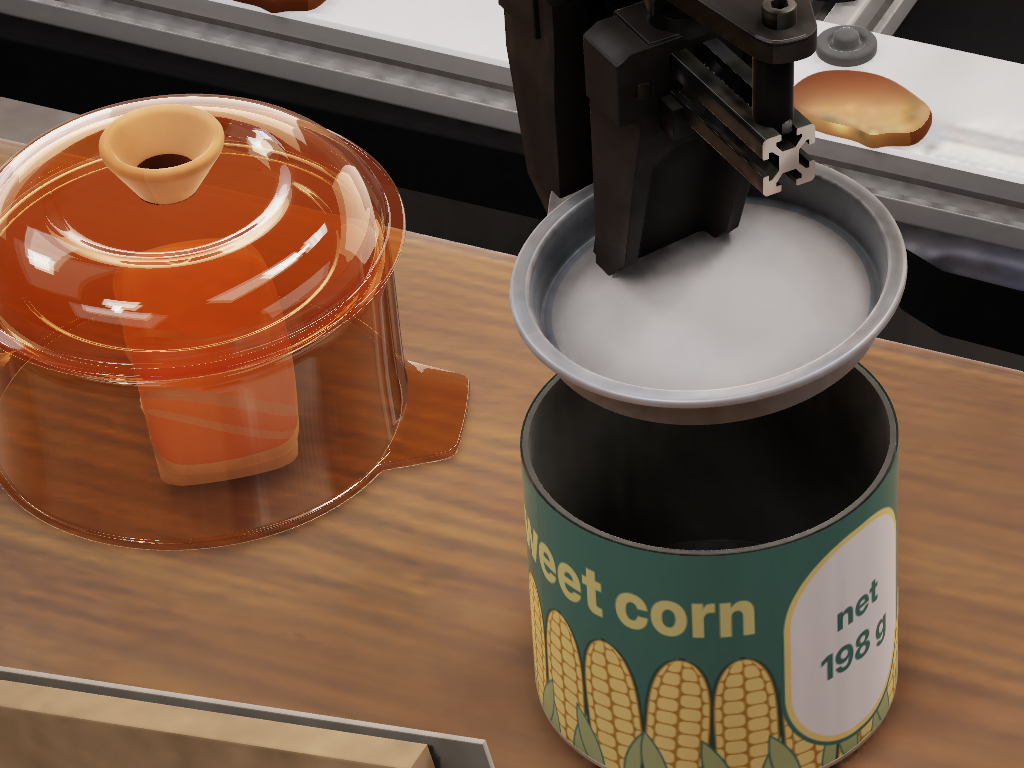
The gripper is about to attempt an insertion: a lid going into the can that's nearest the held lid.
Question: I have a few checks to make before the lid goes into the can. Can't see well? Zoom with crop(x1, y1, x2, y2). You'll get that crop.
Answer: crop(414, 130, 1024, 740)
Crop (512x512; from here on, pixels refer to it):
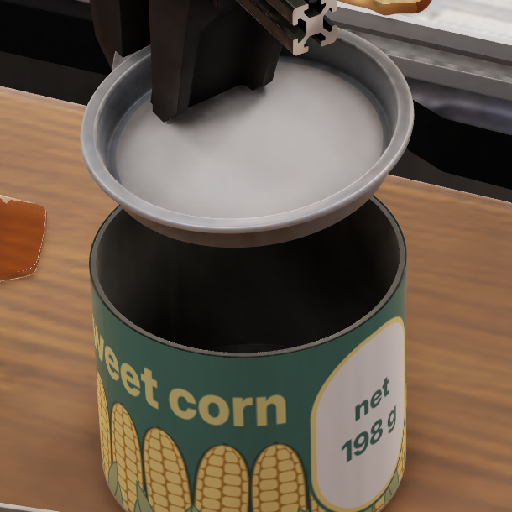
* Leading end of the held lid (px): (249, 151)
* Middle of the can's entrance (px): (247, 256)
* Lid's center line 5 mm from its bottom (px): (247, 131)
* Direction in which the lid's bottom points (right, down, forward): [0.13, 0.76, 0.64]
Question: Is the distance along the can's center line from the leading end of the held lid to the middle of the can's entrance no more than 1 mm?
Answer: No
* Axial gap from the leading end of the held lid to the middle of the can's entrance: 22.6 mm
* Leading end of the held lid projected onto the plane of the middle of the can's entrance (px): (252, 239)
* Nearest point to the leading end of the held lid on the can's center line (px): (245, 167)
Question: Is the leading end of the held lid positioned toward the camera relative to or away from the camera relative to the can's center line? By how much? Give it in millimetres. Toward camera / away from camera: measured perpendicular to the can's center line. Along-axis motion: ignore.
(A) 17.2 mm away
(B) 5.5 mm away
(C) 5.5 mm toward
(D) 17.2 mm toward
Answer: B
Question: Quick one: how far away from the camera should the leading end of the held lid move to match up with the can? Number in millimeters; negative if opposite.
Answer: -5.5
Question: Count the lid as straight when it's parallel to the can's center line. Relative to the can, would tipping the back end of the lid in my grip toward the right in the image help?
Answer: Yes
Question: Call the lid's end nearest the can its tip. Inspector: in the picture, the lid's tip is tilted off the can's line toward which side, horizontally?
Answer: Right
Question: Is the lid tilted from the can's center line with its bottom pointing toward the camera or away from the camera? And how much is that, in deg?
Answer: 3.1 deg away
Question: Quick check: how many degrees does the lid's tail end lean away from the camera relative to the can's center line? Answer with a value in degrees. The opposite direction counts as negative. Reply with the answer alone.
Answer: -3.1
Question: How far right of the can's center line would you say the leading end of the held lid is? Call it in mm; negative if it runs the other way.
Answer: +1.0
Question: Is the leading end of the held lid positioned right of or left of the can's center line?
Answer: Right
